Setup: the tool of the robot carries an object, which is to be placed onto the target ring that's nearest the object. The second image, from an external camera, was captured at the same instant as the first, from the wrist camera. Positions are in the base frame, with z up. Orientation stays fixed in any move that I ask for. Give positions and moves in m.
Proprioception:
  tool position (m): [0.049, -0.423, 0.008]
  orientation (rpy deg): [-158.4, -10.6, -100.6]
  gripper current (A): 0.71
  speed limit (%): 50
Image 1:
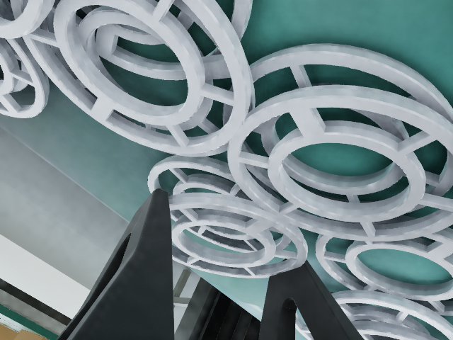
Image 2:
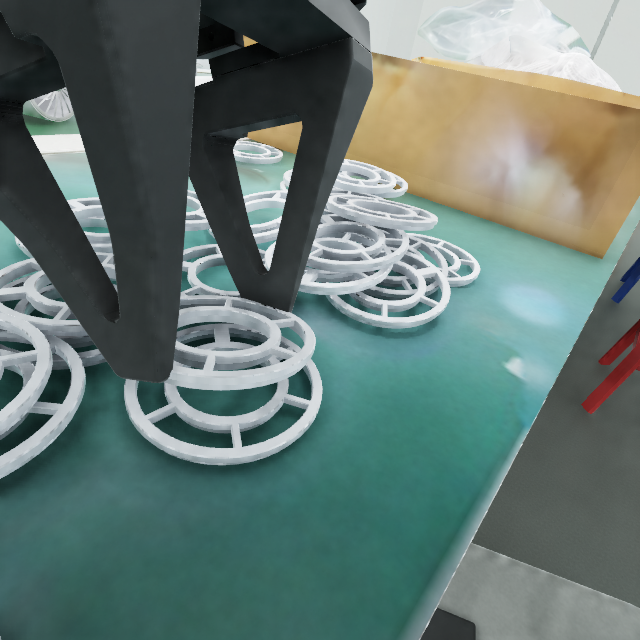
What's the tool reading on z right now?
0.008 m
